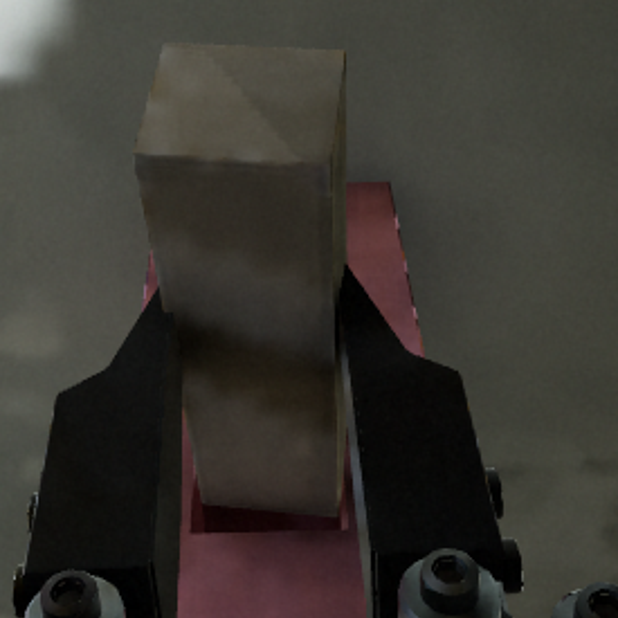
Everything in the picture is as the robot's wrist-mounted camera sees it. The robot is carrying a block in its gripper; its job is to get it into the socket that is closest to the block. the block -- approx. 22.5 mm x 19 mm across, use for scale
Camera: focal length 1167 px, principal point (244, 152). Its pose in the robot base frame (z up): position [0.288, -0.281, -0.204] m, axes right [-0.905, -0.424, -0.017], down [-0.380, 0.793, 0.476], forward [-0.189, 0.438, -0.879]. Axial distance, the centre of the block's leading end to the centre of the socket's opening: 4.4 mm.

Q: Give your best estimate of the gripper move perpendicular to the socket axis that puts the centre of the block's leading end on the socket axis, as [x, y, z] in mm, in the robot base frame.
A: [1.4, 0.7, 0.7]

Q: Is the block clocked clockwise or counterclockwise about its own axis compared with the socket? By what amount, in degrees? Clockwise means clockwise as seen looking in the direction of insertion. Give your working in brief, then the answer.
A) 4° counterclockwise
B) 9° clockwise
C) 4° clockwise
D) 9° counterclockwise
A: Across its leading end, its midline runs from (210, 452) to (343, 465)
Matched to the socket, that would run from (210, 461) to (343, 456)
So it's rolled about 9° clockwise
=> B

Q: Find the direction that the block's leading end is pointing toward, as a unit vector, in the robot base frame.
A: [-0.46, 0.83, -0.31]

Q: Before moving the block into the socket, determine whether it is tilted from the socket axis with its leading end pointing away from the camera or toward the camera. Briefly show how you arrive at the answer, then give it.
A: If it were straight, the block would be seen about 47° from end-on
It's seen about 29° from end-on
Its rear end leans 47 - 29 = 18° toward the camera, so its leading end points away from the camera
=> Away

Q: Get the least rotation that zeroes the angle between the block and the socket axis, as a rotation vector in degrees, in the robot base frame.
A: [16, 8, -1]

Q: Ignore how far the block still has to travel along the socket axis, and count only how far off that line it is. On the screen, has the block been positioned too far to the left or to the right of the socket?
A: It has been positioned too far to the right.

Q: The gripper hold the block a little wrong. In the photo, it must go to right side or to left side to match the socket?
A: Left side

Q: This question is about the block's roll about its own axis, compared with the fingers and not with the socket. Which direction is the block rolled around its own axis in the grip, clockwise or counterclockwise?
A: Clockwise

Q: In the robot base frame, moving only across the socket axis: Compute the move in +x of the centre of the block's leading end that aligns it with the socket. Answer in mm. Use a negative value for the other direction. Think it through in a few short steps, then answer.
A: Move right ≈ -1.6 mm, along [-0.88, -0.47, -0.03]
Move away from the camera ≈ -0.7 mm, along [0.03, 0.02, -1.00]
x: -1.6 × -0.88 + -0.7 × 0.03 = 1.4 mm
=> 1.4
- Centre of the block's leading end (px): (276, 459)
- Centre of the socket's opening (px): (268, 482)
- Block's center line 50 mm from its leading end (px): (259, 277)
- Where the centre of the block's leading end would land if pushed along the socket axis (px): (277, 478)
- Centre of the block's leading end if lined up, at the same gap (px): (267, 462)
